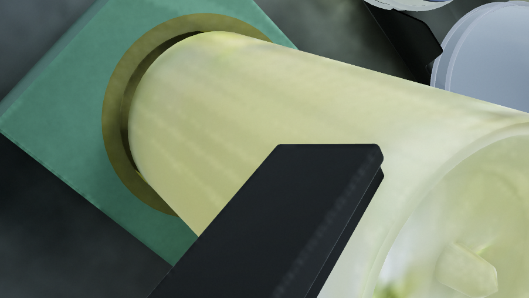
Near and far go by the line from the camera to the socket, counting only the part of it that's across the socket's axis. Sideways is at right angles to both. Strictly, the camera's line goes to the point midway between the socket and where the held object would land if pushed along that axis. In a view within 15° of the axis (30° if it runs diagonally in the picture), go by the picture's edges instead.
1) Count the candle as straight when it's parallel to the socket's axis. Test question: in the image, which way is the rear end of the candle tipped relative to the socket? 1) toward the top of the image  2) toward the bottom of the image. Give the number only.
2

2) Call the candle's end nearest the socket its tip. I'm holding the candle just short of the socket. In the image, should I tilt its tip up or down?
Down

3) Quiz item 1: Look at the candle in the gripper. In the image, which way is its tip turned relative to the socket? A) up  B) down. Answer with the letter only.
A

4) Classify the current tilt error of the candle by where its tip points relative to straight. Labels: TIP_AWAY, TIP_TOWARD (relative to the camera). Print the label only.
TIP_TOWARD

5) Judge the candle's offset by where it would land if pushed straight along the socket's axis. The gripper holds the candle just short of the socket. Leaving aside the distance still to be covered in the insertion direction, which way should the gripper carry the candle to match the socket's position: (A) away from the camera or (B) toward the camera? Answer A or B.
A

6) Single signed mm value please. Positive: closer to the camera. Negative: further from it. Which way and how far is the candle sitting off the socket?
1.3

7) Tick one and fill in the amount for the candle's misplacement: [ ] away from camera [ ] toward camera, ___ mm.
Toward camera, 1.3 mm
